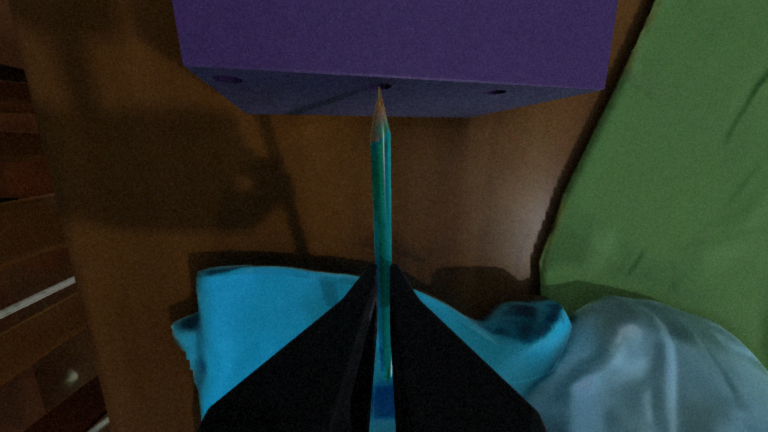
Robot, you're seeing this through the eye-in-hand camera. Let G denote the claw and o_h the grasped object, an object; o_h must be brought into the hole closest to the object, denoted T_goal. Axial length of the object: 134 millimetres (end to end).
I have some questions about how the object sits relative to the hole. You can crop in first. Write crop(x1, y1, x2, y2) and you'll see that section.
crop(310, 50, 440, 180)
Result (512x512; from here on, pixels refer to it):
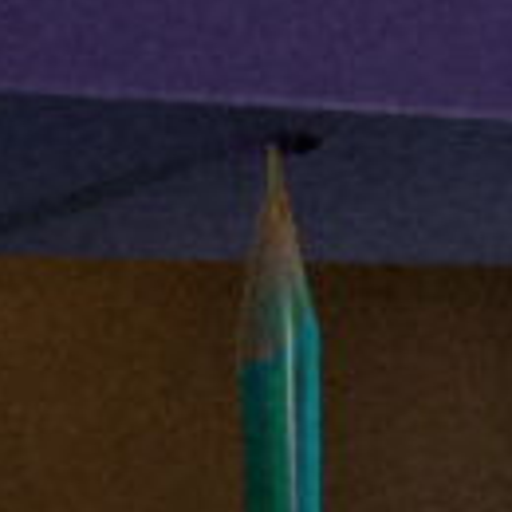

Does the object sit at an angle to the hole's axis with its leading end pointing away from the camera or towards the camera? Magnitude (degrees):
towards, 14 deg

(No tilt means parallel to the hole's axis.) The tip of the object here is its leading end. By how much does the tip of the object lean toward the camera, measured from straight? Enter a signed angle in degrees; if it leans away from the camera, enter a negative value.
14°

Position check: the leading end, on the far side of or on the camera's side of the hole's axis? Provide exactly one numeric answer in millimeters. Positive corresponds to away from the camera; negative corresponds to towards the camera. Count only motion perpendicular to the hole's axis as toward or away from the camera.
-4.7

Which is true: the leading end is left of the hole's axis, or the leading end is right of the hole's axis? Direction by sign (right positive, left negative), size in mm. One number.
-0.3
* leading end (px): [272, 143]
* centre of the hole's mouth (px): [276, 145]
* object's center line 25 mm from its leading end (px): [280, 469]
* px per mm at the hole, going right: 12.8
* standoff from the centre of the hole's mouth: 0.9 mm
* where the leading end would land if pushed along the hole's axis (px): [271, 130]
